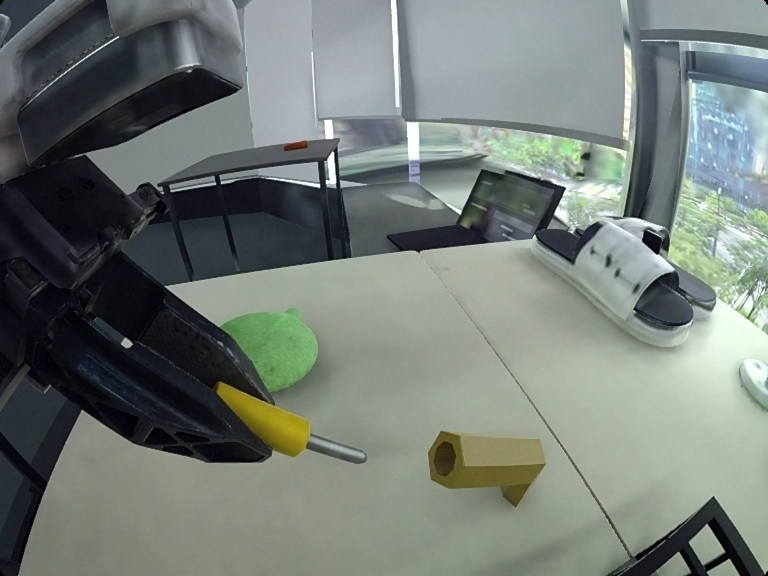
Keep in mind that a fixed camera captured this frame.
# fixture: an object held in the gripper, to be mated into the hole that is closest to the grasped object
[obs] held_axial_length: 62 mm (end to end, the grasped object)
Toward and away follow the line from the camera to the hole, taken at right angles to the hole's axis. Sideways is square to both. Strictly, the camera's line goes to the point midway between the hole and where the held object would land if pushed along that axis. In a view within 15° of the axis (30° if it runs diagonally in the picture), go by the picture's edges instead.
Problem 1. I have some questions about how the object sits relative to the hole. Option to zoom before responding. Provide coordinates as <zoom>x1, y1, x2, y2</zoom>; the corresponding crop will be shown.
<zoom>190, 226, 540, 576</zoom>
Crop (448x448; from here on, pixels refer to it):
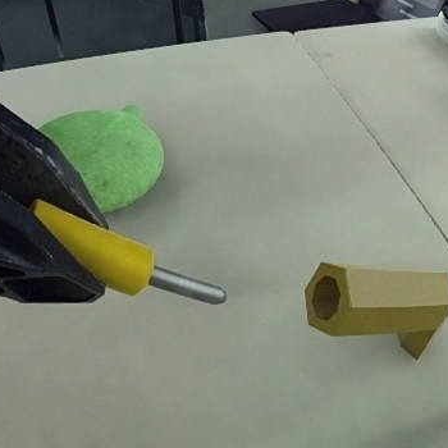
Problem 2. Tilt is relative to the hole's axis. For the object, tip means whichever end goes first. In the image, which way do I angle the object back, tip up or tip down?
Tip up
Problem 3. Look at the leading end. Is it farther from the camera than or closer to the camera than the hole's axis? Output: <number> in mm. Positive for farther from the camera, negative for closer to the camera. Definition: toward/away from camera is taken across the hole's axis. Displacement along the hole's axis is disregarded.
3.7
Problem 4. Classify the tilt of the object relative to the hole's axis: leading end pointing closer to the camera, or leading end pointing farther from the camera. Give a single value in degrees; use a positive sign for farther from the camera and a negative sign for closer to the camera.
11
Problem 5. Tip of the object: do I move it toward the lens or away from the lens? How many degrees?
Toward the lens, 11°
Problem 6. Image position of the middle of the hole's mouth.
(325, 298)
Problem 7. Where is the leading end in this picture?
(223, 297)
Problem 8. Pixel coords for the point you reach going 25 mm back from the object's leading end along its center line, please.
(151, 275)
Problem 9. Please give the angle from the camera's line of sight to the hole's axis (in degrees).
54
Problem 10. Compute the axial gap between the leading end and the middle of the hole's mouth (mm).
34.9
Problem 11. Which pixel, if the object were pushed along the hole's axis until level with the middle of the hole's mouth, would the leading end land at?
(318, 305)
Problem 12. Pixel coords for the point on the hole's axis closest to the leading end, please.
(229, 290)
